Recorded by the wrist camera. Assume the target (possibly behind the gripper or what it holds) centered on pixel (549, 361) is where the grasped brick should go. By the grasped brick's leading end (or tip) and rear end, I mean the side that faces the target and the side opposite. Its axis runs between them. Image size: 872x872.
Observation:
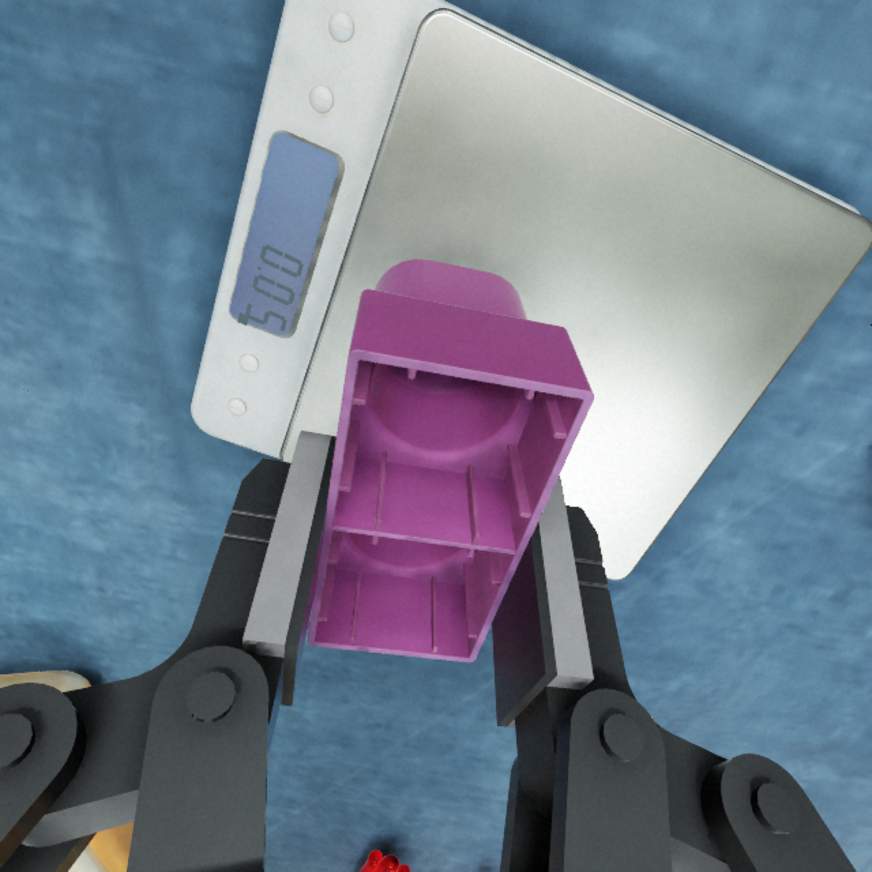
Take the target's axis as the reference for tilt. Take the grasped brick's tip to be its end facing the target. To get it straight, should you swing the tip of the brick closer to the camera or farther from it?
farther

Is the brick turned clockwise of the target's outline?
No.

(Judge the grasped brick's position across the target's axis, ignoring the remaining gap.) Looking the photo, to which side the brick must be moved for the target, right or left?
Right

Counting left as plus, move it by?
-27 mm
